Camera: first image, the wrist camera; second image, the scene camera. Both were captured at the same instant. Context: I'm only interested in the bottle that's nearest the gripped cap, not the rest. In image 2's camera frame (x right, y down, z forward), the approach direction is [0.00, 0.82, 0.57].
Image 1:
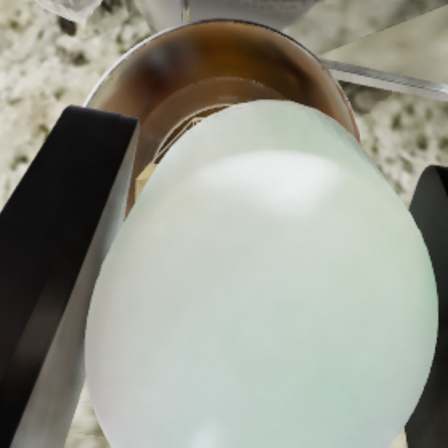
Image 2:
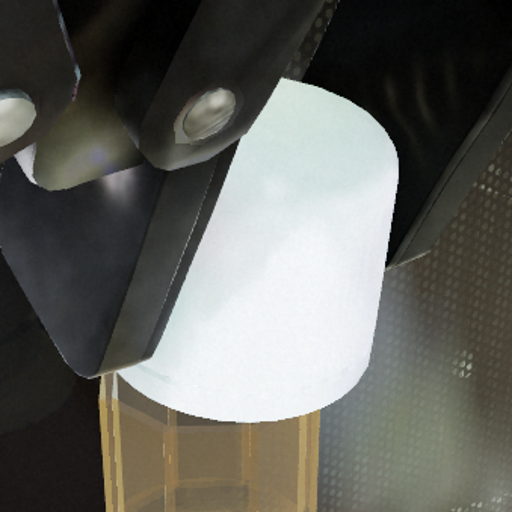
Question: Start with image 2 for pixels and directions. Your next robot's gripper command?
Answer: Tilt the gripped cap's rear end 4° left and 7° to the far side, pivoting on its leading end. Move the gripped cap 3 mm left and 2 mm to the near side. Then guide it straight on.
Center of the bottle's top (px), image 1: (232, 215)
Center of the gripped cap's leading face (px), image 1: (262, 227)
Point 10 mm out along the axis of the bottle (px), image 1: (237, 229)
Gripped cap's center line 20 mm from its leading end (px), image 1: (275, 298)
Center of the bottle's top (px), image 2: (208, 375)
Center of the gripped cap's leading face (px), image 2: (236, 336)
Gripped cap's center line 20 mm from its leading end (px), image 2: (248, 174)
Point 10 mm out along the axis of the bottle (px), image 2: (207, 293)
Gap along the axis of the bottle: 4 mm
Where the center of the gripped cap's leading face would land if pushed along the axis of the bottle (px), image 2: (236, 367)
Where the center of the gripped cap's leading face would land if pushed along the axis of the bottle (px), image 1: (259, 221)
